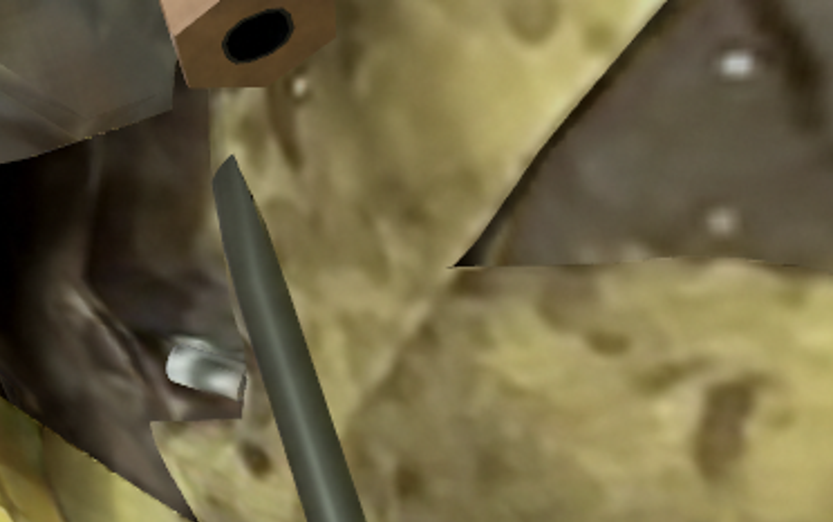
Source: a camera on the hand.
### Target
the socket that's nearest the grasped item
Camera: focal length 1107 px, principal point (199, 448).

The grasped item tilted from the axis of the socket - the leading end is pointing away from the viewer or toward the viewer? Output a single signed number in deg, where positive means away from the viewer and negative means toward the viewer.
8
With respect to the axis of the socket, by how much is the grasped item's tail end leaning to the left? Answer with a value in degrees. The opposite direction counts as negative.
0
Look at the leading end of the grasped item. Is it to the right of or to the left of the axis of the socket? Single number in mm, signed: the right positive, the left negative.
-7.0
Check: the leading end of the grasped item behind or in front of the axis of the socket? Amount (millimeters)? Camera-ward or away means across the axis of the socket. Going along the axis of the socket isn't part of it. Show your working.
Leading end at (222, 168), socket at (258, 36)
Gap along the axis ≈ 6.1 mm
Pushed straight in, it lands at (204, 115)
Its miss has a component of 53.1 px away from the viewer
Scale that way ≈ 6.02 px/mm
Offset = 53.1 / 6.02 = 8.8 mm
Final answer: Behind, 8.8 mm
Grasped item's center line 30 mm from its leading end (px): (312, 445)
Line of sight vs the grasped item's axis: 53 degrees
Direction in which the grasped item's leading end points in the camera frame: [-0.25, -0.88, 0.40]
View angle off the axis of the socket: 56 degrees
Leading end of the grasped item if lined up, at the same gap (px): (279, 94)
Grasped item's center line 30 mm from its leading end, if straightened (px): (319, 458)
